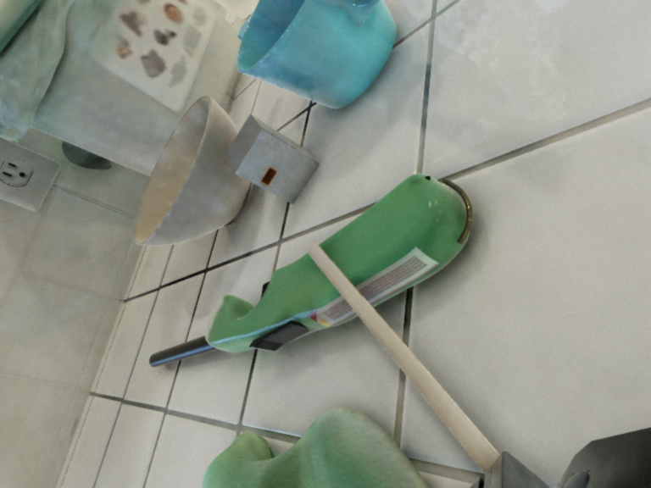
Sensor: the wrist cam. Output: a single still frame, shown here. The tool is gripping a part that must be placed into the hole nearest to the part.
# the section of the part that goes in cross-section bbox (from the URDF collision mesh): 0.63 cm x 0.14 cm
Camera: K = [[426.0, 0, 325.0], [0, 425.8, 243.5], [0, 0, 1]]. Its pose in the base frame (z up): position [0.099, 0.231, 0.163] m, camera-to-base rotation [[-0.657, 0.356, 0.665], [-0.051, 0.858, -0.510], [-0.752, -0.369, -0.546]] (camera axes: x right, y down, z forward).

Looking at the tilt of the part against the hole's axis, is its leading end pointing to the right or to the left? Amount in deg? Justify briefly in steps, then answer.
Leading end at x=310, y=246
50 mm back along its center line: x=366, y=312
If it were straight, that would be at x=354, y=313
The difference has a component of 12.0 px to the right
At about 2.57 px/mm, that's 12.0 / 2.57 = 4.7 mm
Its tail end leans asin(4.7 / 50) = 5° that way, so its leading end points to the left
So: 5° left
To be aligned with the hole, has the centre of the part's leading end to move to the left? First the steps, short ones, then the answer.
Leading end at x=310, y=246, hole at x=269, y=176
Gap along the axis ≈ 87.0 mm
Pushed straight in, it lands at x=266, y=178
Its miss has a component of 2.7 px to the left
Scale that way ≈ 1.59 px/mm
Offset = 2.7 / 1.59 = 1.7 mm
So: no
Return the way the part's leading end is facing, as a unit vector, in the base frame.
[0.62, -0.78, 0.09]
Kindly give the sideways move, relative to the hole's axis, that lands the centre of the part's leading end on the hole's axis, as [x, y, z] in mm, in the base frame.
[-1.5, -1.1, -0.8]
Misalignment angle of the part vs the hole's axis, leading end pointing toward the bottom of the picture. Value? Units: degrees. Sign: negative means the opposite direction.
-1
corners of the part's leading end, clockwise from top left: x=313, y=240, x=315, y=241, x=308, y=252, x=306, y=251
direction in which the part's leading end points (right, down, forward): [-0.43, -0.48, 0.76]
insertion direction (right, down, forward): [-0.35, -0.48, 0.80]
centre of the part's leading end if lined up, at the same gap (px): x=314, y=244
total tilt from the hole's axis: 6°
